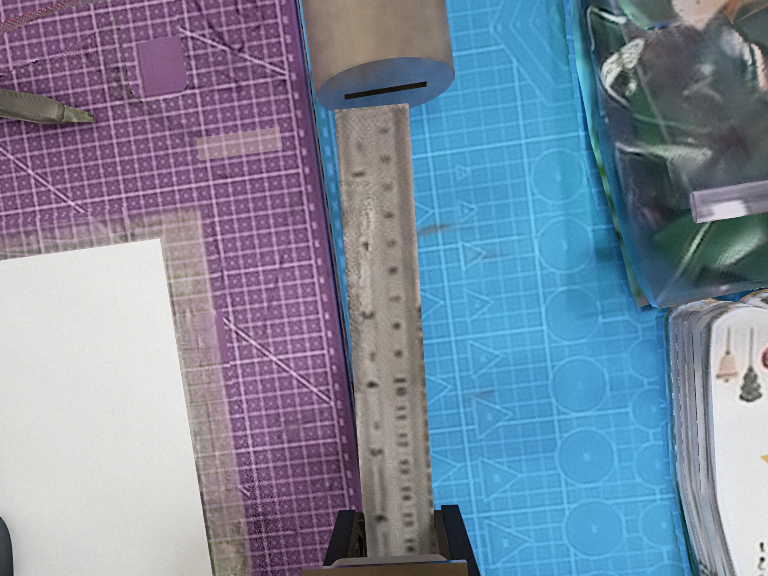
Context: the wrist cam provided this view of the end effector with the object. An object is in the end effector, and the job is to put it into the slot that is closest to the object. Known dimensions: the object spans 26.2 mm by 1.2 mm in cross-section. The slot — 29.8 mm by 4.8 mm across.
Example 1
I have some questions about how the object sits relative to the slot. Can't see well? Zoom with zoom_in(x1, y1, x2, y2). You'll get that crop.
zoom_in(160, 0, 540, 380)
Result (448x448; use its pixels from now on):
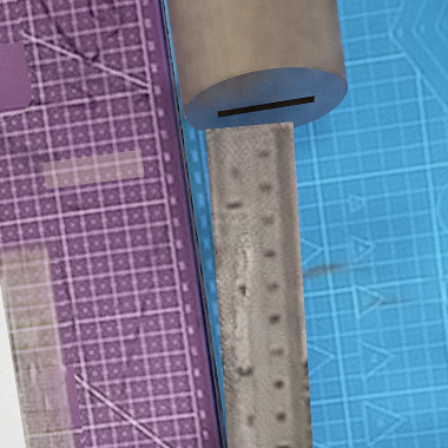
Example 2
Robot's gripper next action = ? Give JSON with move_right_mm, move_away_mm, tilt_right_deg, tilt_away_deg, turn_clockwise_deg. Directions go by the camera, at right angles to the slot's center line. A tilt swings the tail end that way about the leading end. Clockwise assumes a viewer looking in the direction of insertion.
{"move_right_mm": 5.7, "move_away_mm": 1.8, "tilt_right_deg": 4, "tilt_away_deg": 0, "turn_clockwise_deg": 1}
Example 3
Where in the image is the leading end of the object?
(249, 126)
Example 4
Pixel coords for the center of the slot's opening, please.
(265, 106)
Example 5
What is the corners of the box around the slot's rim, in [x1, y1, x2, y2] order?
[215, 95, 315, 117]
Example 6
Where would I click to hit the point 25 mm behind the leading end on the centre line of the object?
(254, 210)
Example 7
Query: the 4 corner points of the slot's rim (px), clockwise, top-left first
(215, 111), (315, 95), (314, 102), (217, 117)
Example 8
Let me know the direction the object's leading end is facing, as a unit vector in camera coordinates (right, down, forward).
[-0.07, -1.00, -0.05]
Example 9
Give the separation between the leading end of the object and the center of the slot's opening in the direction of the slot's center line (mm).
6
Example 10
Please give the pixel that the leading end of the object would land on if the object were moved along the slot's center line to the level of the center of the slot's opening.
(246, 107)
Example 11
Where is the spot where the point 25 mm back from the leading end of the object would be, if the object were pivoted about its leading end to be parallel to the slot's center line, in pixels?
(260, 210)
